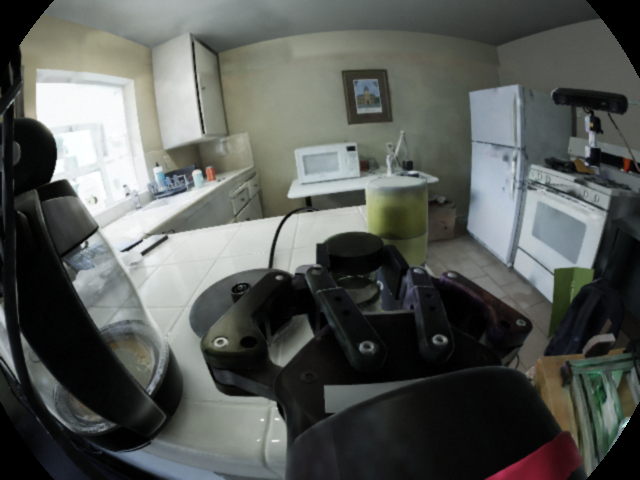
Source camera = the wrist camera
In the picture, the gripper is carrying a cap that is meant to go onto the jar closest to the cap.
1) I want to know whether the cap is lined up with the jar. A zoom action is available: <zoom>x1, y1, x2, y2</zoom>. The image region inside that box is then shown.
<zoom>300, 230, 400, 330</zoom>
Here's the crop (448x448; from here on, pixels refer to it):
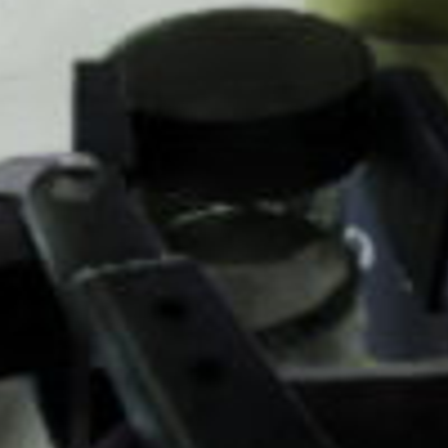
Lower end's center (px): (238, 137)
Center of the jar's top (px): (234, 205)
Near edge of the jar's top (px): (239, 274)
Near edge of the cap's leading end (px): (245, 210)
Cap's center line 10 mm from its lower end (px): (235, 82)
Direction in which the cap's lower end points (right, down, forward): [0.11, 0.91, 0.40]
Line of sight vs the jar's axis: 57°
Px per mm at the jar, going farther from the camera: 3.2
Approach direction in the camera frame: [0.13, 0.91, 0.40]
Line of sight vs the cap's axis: 61°
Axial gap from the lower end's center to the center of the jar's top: 12.0 mm
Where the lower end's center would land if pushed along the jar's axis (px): (243, 199)
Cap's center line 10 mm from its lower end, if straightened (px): (234, 82)
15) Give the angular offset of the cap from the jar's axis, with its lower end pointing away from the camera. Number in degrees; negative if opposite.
-1
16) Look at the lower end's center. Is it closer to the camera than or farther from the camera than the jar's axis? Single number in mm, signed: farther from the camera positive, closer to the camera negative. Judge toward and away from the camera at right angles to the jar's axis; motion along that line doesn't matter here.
1.7
